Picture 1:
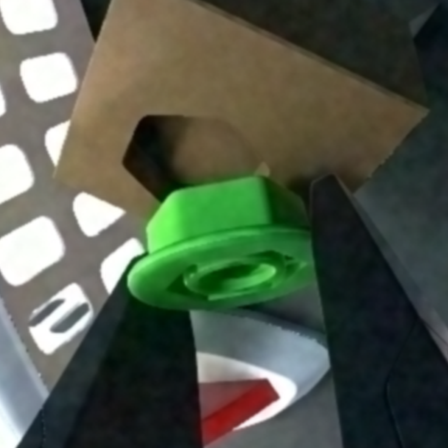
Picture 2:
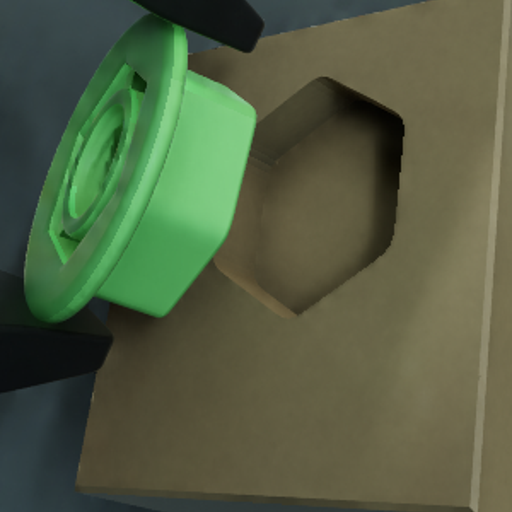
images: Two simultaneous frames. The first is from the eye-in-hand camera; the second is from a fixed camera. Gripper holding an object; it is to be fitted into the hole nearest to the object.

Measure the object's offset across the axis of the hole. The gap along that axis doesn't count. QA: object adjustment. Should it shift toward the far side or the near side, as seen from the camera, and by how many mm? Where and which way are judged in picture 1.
Far side, 1.8 mm
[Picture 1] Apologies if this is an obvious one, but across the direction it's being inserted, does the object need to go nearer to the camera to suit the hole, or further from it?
further
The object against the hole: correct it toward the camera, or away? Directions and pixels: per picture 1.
away
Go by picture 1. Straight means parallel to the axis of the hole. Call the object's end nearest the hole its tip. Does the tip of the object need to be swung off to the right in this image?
Yes.
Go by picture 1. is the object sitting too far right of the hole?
yes
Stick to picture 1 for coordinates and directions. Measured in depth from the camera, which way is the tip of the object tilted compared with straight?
Toward the camera
